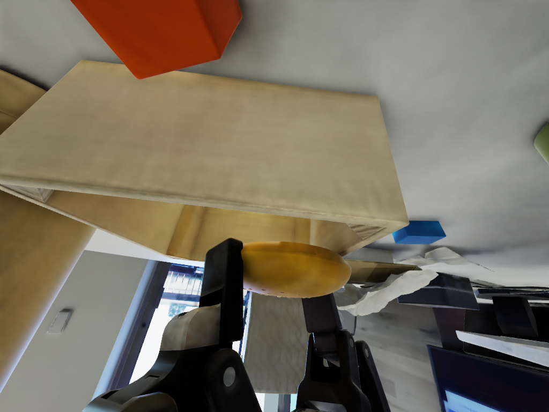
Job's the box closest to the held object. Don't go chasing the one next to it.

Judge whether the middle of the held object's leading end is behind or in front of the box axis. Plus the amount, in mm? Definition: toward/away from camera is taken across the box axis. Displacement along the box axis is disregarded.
Can't tell exactly from this view: somewhere between 11.0 mm in front and 1.0 mm behind. I'd look again from closer, or from another side.
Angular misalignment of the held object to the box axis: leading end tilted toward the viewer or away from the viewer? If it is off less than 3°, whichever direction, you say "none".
none
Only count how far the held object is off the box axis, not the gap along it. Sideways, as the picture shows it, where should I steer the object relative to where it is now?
Further left
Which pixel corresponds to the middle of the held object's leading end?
[283, 257]
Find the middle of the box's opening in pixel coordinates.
[228, 249]
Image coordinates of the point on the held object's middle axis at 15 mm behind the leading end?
[282, 285]
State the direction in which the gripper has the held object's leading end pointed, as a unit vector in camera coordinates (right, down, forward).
[0.08, -0.89, 0.46]
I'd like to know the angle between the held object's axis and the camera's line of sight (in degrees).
78.7
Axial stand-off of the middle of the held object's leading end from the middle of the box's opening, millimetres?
1.9 mm
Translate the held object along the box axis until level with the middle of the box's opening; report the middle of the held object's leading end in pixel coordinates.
[284, 254]
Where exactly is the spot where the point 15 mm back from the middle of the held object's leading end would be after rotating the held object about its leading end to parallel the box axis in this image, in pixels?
[281, 285]
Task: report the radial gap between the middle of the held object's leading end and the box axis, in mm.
34.2
